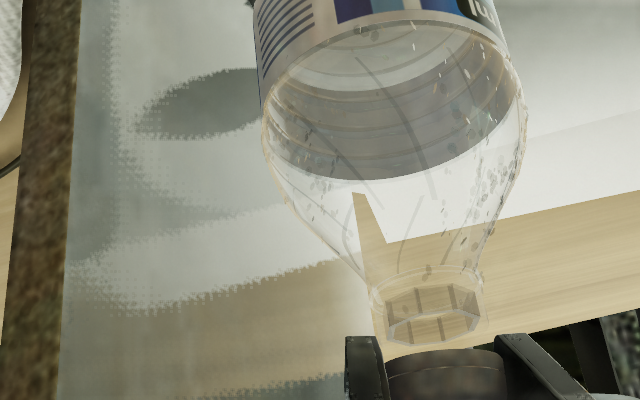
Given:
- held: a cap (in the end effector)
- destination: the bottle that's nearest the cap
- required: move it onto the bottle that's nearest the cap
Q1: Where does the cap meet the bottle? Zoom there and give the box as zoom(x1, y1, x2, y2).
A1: zoom(370, 210, 560, 400)
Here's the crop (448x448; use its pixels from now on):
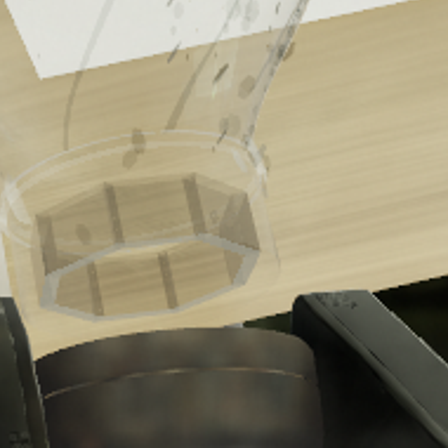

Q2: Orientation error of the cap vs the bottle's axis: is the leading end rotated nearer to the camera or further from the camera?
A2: Nearer

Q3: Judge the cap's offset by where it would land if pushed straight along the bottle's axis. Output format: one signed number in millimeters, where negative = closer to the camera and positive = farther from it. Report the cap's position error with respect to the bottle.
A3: 1.5

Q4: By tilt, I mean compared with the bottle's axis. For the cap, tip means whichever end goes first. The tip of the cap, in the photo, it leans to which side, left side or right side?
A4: right

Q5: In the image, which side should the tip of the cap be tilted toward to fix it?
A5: Left

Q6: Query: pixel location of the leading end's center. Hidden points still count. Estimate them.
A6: (164, 363)

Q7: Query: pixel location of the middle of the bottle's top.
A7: (148, 280)

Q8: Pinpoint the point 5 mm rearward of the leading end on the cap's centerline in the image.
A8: (171, 419)

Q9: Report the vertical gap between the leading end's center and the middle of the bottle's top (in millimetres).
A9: 7.5 mm

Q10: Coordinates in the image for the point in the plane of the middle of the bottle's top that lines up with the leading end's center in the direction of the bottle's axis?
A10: (148, 286)

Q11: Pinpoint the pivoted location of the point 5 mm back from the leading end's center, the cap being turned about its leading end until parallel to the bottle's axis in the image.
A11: (175, 417)
